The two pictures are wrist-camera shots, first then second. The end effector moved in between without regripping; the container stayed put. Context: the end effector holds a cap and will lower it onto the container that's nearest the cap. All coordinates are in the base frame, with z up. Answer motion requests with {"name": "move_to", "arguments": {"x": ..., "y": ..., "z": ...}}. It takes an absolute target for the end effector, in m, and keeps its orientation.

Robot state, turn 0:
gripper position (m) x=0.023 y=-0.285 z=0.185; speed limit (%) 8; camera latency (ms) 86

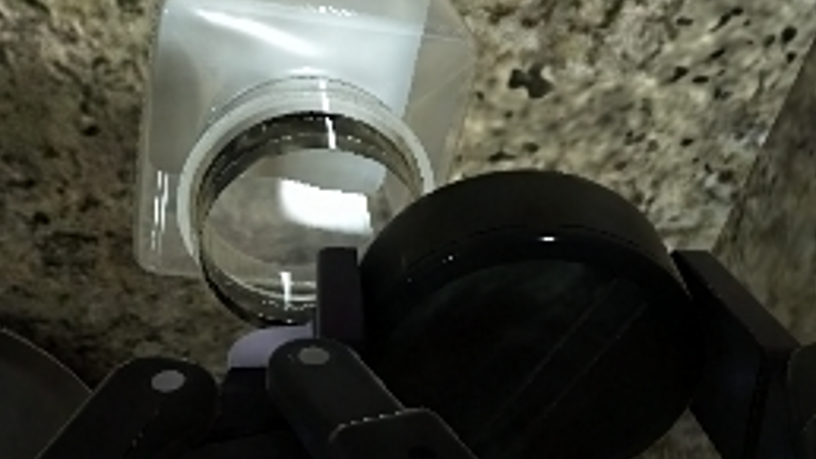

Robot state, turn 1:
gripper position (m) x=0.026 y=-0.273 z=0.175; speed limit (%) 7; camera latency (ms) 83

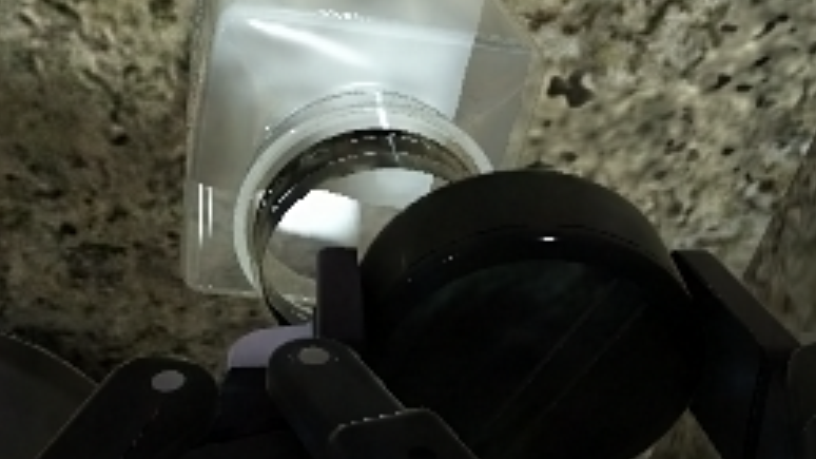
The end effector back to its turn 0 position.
{"name": "move_to", "arguments": {"x": 0.023, "y": -0.285, "z": 0.185}}
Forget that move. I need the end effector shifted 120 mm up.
{"name": "move_to", "arguments": {"x": 0.026, "y": -0.273, "z": 0.295}}
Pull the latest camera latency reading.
83 ms
